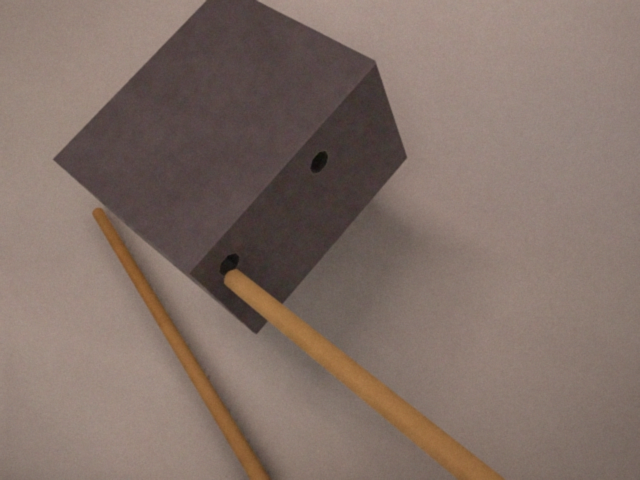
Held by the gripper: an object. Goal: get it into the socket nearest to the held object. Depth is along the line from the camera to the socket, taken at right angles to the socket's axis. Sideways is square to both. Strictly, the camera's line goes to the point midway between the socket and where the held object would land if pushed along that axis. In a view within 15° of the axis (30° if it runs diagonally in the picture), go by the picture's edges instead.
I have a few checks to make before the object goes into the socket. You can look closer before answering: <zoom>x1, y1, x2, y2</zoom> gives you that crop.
<zoom>170, 220, 300, 350</zoom>
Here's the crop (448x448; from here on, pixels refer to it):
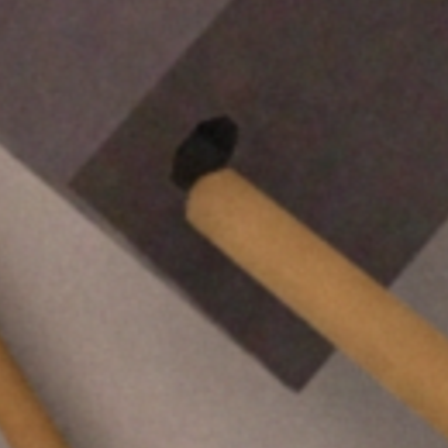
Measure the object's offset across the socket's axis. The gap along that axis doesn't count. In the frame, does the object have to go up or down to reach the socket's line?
It has to go up in the frame.
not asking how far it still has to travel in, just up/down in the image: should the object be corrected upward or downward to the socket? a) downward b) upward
b
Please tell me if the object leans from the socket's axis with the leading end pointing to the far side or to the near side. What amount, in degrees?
1° to the near side
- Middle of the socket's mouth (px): (204, 153)
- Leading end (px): (203, 190)
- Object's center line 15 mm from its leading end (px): (355, 313)
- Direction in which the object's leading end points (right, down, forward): [-0.72, -0.51, 0.47]
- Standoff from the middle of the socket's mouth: 1.4 mm
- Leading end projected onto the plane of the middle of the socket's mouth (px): (189, 179)
